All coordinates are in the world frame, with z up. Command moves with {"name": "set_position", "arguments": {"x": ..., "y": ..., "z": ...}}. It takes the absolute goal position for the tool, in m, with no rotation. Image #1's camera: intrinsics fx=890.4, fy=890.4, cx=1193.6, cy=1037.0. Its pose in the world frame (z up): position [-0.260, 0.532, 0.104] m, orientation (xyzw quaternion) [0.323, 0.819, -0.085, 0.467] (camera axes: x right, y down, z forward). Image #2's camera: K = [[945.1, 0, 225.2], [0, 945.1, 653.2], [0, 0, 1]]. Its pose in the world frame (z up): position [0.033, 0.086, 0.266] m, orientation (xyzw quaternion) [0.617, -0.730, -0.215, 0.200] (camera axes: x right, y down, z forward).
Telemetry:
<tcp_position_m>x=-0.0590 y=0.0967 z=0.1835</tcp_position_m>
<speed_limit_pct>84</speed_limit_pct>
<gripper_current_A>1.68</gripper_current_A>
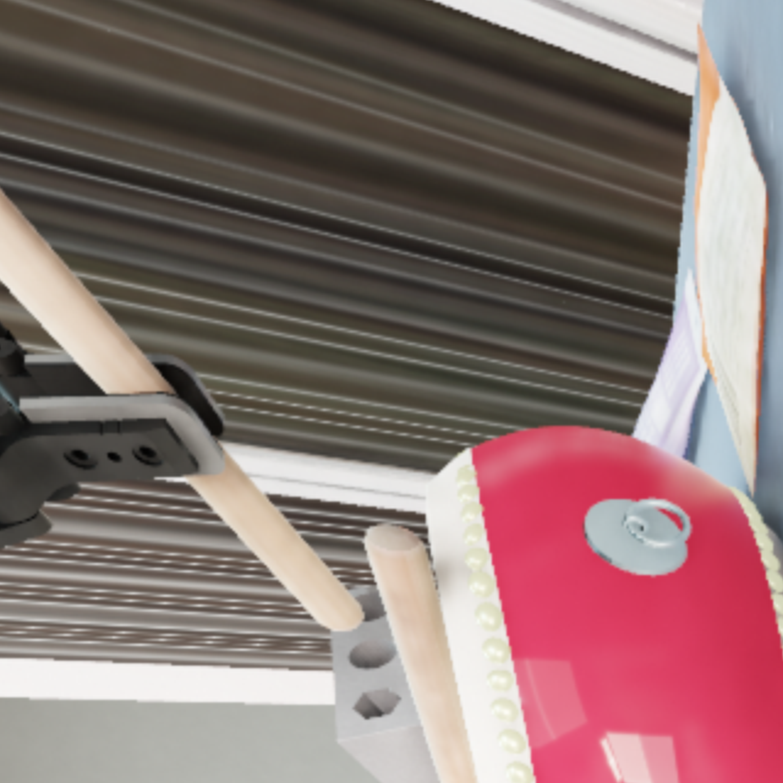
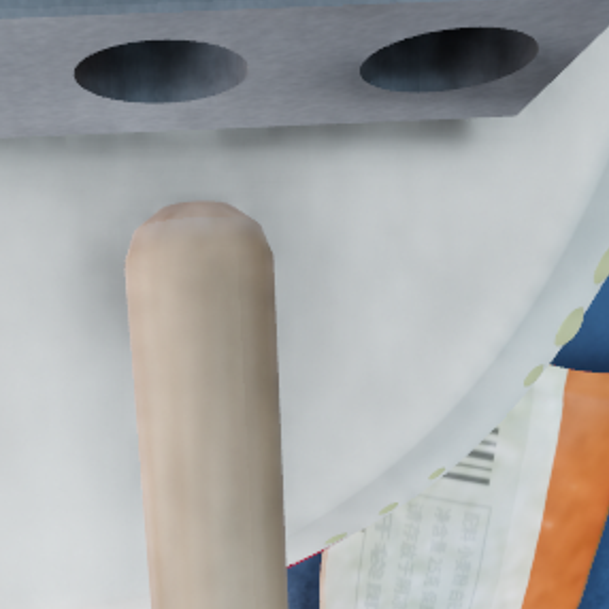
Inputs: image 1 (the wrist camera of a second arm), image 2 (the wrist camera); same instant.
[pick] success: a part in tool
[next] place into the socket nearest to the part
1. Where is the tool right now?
x=-0.0590 y=0.0967 z=0.1835
